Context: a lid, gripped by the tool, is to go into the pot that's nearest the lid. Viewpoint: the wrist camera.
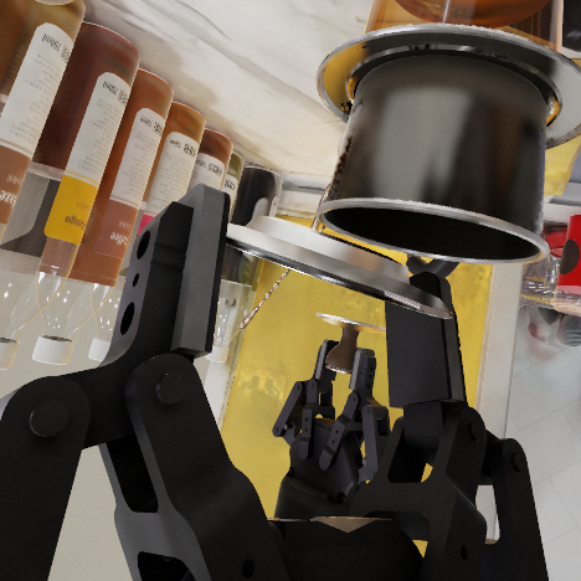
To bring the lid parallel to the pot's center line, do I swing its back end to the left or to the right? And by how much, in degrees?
right, 8 degrees
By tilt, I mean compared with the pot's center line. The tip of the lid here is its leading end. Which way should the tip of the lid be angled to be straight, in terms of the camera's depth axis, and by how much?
Away from the camera, 6°
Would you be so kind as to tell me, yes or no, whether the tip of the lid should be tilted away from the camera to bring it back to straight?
Yes
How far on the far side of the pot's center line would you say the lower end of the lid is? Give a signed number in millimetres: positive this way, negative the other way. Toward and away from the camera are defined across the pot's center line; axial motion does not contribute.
-29
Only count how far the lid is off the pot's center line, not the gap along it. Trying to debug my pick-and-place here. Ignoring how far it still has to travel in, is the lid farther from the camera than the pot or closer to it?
Closer
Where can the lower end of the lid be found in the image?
[332, 238]
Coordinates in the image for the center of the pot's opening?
[425, 239]
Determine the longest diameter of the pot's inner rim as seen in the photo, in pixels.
221 px
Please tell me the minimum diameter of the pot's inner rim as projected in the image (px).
42 px
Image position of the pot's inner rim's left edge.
[322, 219]
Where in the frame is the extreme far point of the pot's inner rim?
[415, 254]
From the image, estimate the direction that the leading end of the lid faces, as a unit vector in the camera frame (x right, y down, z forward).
[0.33, -0.94, 0.11]
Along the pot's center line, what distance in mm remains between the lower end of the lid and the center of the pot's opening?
10 mm
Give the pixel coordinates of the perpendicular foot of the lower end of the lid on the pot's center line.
[421, 269]
